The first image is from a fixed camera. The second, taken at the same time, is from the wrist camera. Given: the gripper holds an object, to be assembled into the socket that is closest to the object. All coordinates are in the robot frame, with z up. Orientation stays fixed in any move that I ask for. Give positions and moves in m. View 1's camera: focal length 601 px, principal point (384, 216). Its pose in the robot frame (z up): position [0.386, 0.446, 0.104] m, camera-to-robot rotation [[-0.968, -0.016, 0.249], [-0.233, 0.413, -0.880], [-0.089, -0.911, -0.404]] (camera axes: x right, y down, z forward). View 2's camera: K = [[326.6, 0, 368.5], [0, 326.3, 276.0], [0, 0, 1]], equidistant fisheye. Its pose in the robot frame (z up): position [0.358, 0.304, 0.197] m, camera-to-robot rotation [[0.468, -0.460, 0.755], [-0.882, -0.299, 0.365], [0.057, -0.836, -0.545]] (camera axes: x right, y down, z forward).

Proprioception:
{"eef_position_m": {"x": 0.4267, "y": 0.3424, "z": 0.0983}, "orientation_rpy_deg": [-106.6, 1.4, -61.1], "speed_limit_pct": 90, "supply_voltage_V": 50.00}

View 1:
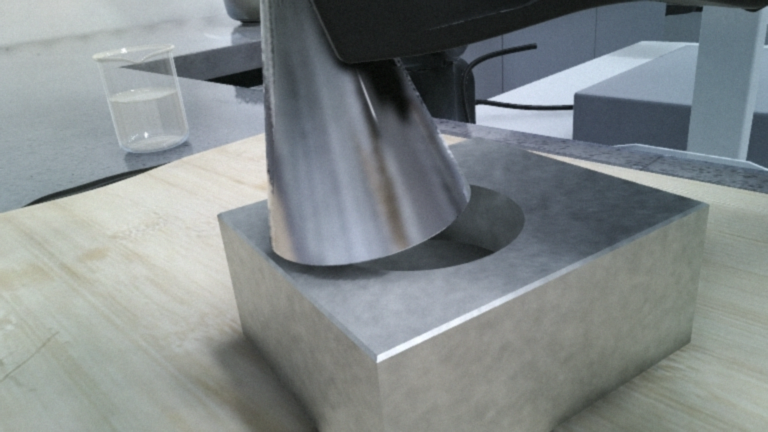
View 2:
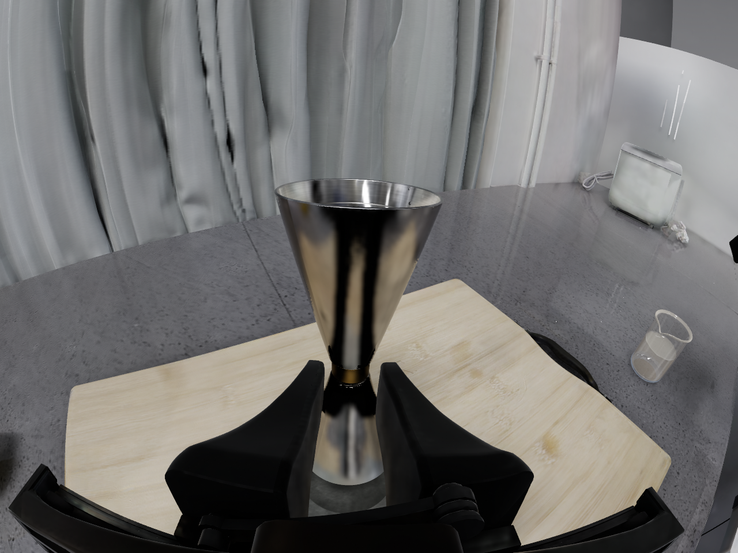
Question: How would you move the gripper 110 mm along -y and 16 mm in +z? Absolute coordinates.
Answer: {"x": 0.4267, "y": 0.2324, "z": 0.1143}
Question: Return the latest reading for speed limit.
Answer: 90%
